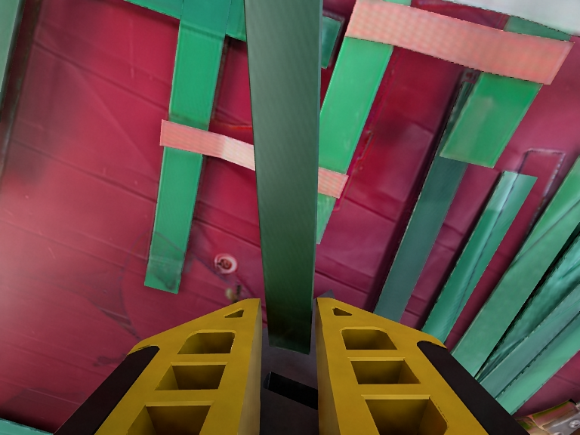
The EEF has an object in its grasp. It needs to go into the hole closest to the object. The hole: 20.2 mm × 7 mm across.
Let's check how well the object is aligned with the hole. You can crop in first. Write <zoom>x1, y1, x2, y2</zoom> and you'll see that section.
<zoom>180, 175, 440, 435</zoom>
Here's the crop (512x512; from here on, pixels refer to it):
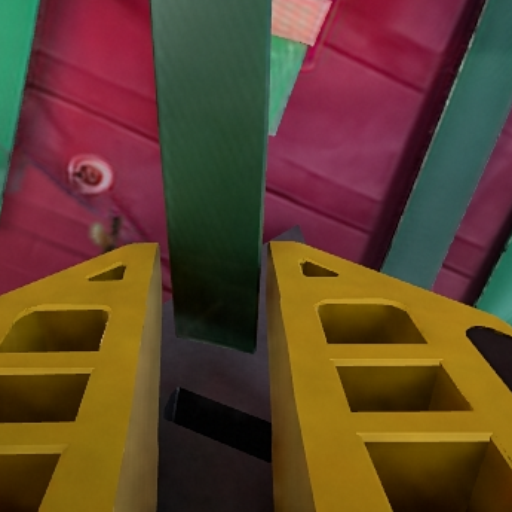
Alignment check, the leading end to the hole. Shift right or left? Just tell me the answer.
Right
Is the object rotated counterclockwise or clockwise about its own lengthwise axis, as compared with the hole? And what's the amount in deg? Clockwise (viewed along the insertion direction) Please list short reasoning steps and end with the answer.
Across its leading end, its midline runs from (176, 332) to (255, 355)
Matched to the hole, that would run from (176, 333) to (255, 355)
So it's rolled about 0°
=> 0°
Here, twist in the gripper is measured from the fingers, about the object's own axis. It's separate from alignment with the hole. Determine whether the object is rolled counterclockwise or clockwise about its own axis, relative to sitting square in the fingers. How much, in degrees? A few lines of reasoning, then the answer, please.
Across its leading end, its midline runs from (176, 332) to (255, 355)
Square in the fingers, that would run from (173, 345) to (257, 342)
So it's rolled about 20° clockwise
=> Clockwise, 20°
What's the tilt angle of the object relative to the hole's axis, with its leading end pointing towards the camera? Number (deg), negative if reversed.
-8
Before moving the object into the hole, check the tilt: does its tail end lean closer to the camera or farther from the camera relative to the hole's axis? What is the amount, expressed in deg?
Closer, 8°
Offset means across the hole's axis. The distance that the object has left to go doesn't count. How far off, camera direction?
4.6 mm too far from the camera.
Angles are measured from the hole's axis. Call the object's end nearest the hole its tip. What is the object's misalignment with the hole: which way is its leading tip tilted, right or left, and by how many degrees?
Right, 9 degrees
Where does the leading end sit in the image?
(215, 344)
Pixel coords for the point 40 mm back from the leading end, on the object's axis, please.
(204, 146)
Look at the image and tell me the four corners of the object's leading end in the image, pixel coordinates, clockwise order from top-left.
(178, 329), (257, 351), (254, 359), (174, 336)
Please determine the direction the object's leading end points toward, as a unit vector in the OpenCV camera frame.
[0.04, 0.87, 0.50]
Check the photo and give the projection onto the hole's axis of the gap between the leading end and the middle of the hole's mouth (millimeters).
11.7 mm
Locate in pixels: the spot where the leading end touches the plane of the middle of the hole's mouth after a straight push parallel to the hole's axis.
(205, 394)
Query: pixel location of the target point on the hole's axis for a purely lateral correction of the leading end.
(234, 371)
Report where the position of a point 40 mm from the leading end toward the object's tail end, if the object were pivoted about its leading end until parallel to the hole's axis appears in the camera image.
(254, 130)
